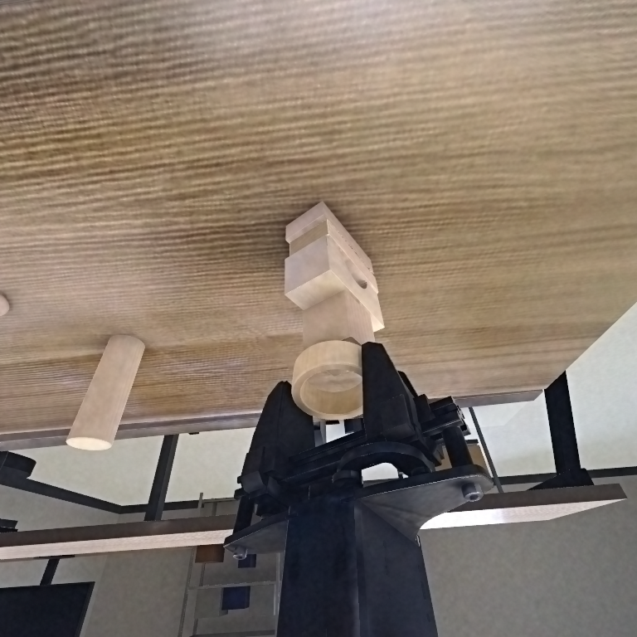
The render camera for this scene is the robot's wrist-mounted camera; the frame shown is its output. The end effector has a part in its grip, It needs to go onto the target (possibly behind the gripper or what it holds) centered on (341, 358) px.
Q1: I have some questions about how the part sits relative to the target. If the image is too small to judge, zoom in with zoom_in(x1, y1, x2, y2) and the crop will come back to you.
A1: zoom_in(260, 280, 400, 420)
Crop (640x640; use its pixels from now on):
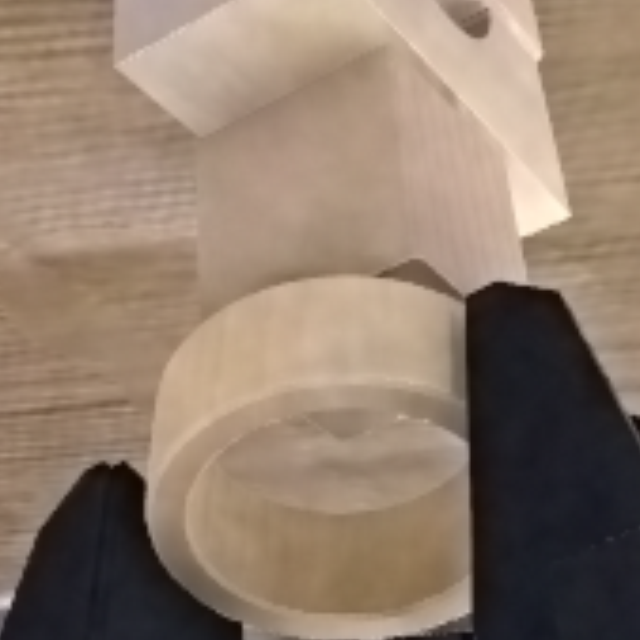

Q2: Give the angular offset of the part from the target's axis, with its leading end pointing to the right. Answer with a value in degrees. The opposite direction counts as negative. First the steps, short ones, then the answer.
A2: Leading end at [343, 416]
10 mm back along its center line: [345, 487]
If it were straight, that would be at [351, 500]
The difference has a component of 4.1 px to the left
At about 9.5 px/mm, that's 4.1 / 9.5 = 0.4 mm
Its rear end leans asin(0.4 / 10) = 2° that way, so its leading end points to the right
=> 2

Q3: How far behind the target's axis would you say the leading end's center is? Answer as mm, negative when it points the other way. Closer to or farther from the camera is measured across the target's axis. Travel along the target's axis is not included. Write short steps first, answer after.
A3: Leading end at [343, 416], target at [375, 360]
Gap along the axis ≈ 7.1 mm
Pushed straight on, it lands at [337, 360]
Its miss has a component of 3.5 px toward the viewer
Scale that way ≈ 4.61 px/mm
Offset = 3.5 / 4.61 = 0.8 mm
=> -0.8

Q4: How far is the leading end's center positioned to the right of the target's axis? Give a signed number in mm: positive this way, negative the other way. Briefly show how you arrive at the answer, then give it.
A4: Leading end at [343, 416], target at [375, 360]
Gap along the axis ≈ 7.1 mm
Pushed straight on, it lands at [337, 360]
Its miss has a component of 38.0 px to the left
Scale that way ≈ 8.84 px/mm
Offset = 38.0 / 8.84 = 4.3 mm
=> -4.3

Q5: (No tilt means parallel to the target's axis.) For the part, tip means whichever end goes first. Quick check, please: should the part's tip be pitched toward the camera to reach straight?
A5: Yes

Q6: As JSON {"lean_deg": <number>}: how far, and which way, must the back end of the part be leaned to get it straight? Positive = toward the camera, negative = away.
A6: {"lean_deg": -14}
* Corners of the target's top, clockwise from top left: [195, 352], [420, 254], [548, 368], [338, 447]
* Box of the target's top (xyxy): [195, 254, 548, 447]
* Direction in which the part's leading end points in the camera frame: [0.02, -0.61, 0.79]
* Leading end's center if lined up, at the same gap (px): [382, 416]
